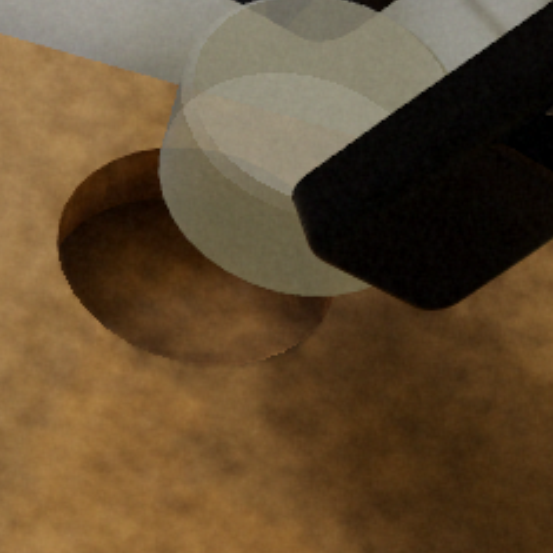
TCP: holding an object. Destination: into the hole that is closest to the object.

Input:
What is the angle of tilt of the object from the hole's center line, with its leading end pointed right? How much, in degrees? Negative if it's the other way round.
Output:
-1

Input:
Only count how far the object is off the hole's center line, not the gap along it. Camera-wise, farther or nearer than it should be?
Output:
Farther

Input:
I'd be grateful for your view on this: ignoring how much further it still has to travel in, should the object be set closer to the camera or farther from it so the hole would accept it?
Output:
closer

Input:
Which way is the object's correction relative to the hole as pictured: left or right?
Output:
Left

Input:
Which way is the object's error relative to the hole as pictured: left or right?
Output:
Right

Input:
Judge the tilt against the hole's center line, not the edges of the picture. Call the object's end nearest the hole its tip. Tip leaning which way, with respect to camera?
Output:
Away from the camera.
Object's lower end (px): [297, 182]
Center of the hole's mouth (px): [197, 254]
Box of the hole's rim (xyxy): [58, 147, 337, 365]
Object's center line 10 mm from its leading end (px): [318, 118]
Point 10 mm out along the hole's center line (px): [216, 187]
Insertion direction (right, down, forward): [-0.12, 0.64, 0.76]
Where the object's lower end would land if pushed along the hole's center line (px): [278, 246]
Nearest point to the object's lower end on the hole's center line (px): [215, 190]
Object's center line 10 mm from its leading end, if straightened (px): [317, 113]
